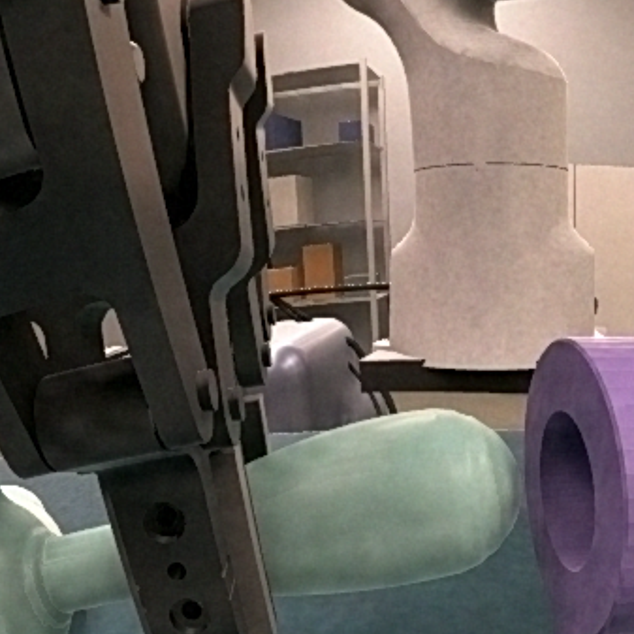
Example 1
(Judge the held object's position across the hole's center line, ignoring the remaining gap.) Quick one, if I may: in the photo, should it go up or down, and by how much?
Down, 3.3 mm
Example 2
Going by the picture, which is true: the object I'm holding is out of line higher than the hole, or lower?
higher
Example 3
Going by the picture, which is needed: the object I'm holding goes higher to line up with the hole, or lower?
lower
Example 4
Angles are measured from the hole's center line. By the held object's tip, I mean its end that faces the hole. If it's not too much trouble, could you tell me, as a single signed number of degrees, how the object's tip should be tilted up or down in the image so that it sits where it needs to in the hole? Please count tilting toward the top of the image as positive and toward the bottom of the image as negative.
-5°
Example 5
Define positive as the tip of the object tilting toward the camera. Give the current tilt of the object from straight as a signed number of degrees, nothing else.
4
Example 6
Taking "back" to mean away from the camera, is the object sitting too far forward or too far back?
too far forward
